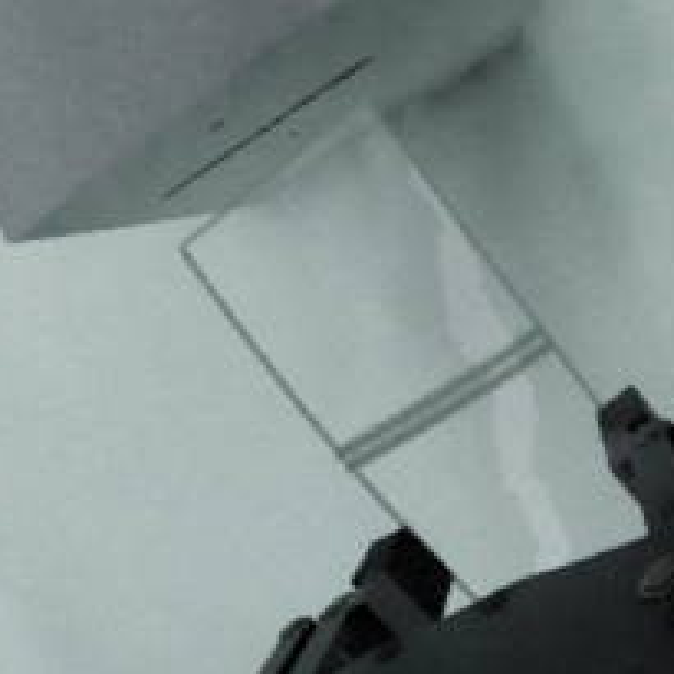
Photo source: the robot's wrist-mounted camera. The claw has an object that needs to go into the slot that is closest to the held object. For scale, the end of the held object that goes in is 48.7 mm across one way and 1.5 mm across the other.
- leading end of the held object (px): (265, 176)
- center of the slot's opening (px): (261, 131)
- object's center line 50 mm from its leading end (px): (427, 386)
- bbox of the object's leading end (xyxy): [175, 96, 367, 247]
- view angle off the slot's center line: 76°
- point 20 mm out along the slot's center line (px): (315, 223)
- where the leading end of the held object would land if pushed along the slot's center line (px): (245, 141)
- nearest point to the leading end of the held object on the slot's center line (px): (282, 166)

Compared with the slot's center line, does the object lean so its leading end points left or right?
left

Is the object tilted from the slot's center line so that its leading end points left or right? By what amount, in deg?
left, 6°

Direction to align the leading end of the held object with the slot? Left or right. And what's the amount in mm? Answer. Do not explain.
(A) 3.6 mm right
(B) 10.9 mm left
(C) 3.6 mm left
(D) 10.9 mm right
A

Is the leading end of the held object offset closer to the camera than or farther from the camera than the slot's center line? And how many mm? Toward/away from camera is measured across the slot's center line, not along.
Hard to tell from this view: somewhere between 6.0 mm closer and 6.0 mm farther. I'd look again from closer, or from another side.

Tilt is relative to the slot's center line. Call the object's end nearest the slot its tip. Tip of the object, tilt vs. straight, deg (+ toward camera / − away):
4°

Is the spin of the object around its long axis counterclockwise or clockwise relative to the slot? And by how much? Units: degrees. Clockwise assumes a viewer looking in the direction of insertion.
counterclockwise, 2°
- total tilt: 7°
